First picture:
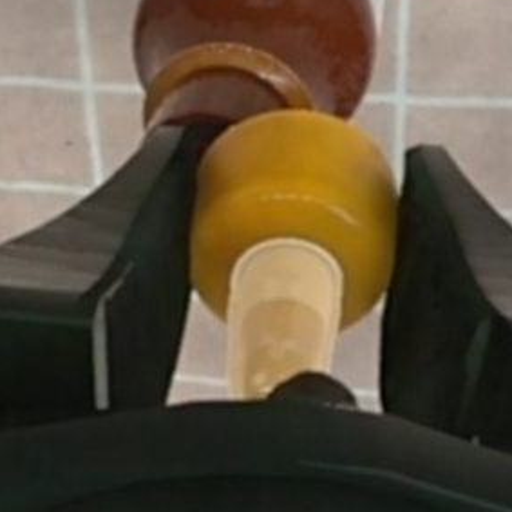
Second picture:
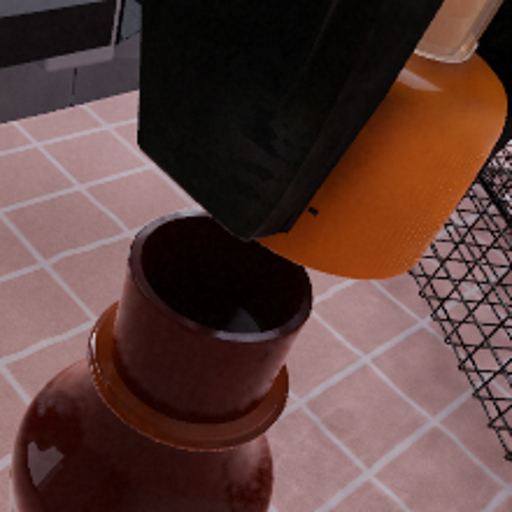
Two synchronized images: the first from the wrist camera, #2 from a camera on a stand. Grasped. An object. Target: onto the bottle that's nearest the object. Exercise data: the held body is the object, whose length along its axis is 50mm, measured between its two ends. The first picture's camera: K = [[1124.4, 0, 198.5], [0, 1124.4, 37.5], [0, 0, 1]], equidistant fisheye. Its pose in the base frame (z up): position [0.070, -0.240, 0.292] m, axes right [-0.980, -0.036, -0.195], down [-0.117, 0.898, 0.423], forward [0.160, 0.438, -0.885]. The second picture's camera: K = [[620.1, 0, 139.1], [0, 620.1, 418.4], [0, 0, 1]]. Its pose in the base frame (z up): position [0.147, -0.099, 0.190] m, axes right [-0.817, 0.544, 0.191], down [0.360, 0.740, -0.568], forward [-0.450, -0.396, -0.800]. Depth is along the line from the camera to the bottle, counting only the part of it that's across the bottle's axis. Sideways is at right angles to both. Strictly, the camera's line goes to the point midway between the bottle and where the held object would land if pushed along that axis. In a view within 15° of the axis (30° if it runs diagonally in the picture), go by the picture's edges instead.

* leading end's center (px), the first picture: (295, 197)
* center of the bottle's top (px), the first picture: (206, 178)
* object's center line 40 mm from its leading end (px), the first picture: (284, 370)
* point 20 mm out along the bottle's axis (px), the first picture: (181, 249)
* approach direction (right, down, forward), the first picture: [0.19, -0.42, 0.88]
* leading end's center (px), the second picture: (311, 201)
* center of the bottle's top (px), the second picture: (223, 270)
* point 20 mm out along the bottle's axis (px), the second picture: (281, 123)
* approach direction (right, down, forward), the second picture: [-0.19, 0.57, 0.80]
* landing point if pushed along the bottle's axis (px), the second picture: (295, 233)
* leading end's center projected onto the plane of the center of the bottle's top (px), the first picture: (299, 179)
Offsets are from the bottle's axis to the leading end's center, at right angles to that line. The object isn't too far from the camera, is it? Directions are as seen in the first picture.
No, it isn't.
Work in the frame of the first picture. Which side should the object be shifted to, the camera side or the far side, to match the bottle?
The far side, 5 mm.
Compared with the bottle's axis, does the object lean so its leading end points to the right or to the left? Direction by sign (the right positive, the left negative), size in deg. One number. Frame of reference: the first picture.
-5
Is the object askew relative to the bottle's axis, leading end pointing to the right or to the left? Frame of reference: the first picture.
left
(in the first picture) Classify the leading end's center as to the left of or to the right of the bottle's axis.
right
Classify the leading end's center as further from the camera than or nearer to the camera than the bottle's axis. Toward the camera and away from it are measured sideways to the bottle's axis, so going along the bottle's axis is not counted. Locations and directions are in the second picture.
further
